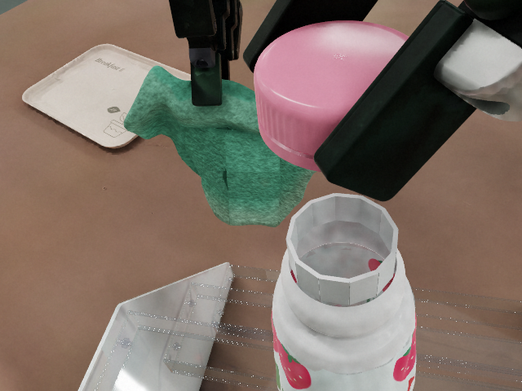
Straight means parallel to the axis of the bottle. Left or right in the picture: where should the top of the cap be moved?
Left
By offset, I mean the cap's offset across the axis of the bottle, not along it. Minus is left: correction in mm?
1 mm
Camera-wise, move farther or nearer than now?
Nearer
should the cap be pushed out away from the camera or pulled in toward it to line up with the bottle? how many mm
pulled in toward the camera, 5 mm
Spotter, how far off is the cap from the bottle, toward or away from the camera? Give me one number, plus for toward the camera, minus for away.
-5 mm
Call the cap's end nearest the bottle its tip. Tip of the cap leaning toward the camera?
Yes
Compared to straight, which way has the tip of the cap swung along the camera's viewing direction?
Toward the camera
